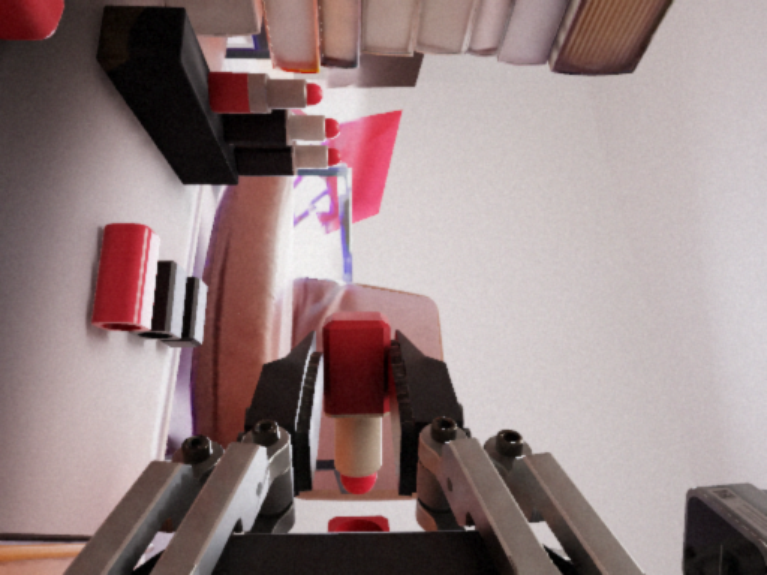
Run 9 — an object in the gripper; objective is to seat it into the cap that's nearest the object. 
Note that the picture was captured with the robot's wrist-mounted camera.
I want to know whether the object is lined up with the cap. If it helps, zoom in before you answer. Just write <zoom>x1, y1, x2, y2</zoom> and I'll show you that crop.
<zoom>190, 295, 470, 575</zoom>
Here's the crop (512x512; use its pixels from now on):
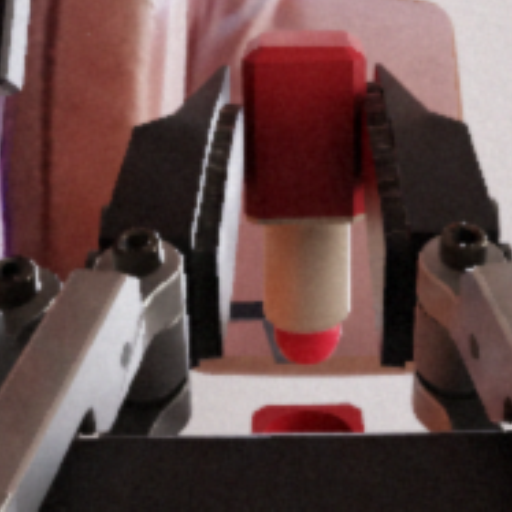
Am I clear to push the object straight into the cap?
No. Shift the object 4 mm towards the camera. Then slide it straight in.
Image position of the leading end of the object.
[307, 359]
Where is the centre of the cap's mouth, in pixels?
[307, 438]
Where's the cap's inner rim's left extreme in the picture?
[260, 439]
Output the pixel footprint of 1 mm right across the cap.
5.6
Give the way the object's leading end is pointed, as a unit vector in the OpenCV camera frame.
[0.00, 0.99, 0.13]
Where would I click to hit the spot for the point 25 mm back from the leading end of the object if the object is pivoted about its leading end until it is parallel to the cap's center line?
[307, 229]
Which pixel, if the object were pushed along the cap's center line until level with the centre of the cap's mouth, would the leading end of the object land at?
[307, 423]
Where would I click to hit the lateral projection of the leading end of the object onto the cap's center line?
[307, 372]
